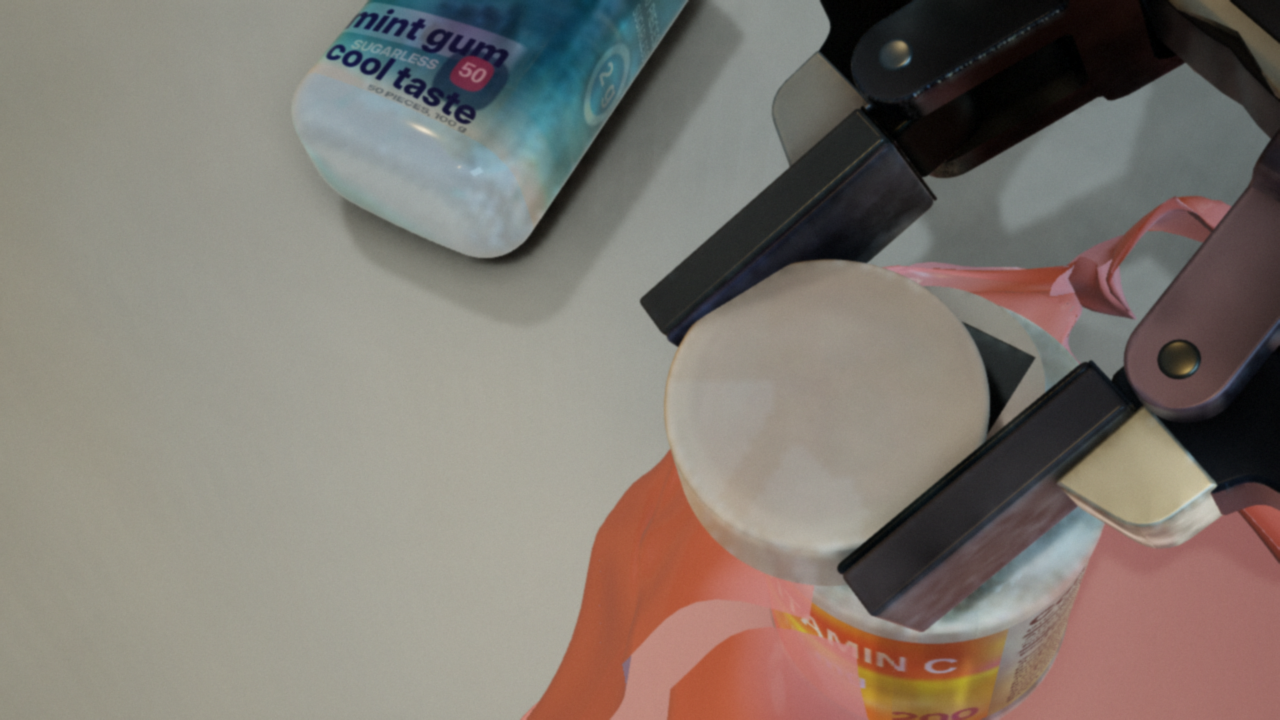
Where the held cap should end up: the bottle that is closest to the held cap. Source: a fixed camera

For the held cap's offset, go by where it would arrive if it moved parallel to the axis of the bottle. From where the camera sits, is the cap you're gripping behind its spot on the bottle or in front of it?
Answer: In front
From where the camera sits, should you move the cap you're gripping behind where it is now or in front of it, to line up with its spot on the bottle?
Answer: Behind
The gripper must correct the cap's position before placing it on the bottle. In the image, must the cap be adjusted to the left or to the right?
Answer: To the right
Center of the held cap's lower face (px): (827, 439)
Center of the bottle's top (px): (930, 381)
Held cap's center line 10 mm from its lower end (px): (824, 405)
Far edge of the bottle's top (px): (929, 285)
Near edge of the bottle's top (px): (931, 484)
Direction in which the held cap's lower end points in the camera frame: [0.15, 0.46, 0.87]
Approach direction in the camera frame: [0.14, 0.47, 0.87]
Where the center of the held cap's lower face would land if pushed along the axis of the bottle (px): (830, 478)
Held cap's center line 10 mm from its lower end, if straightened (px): (825, 404)
